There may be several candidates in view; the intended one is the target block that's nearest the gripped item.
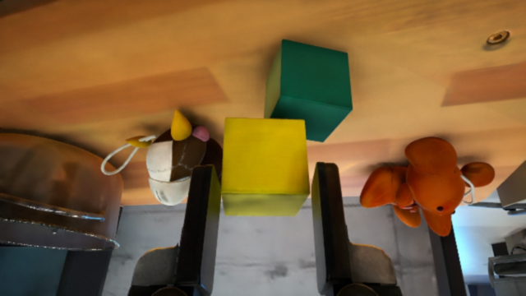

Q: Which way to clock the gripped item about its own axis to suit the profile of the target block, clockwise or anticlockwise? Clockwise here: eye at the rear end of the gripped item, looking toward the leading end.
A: Clockwise
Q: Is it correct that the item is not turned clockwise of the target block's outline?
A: Yes
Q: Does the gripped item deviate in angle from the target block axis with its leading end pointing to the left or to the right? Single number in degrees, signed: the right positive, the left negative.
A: -3.4
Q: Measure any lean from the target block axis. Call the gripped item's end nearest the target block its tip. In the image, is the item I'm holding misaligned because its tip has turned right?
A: No
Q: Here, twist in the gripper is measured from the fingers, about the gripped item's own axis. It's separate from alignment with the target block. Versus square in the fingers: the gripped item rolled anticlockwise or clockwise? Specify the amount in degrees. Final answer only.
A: 5.8° clockwise
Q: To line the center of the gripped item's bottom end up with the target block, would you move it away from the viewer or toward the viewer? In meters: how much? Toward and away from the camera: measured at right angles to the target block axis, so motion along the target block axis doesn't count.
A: 0.0011 m away
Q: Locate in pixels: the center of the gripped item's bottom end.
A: [262, 136]
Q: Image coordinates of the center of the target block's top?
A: [304, 122]
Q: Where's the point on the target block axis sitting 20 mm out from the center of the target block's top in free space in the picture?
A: [304, 166]
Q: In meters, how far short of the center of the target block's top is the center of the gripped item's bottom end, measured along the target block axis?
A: 0.0078 m
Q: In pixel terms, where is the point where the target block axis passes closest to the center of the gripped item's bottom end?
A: [304, 139]
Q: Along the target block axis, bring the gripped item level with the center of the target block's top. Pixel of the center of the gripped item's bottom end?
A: [263, 120]
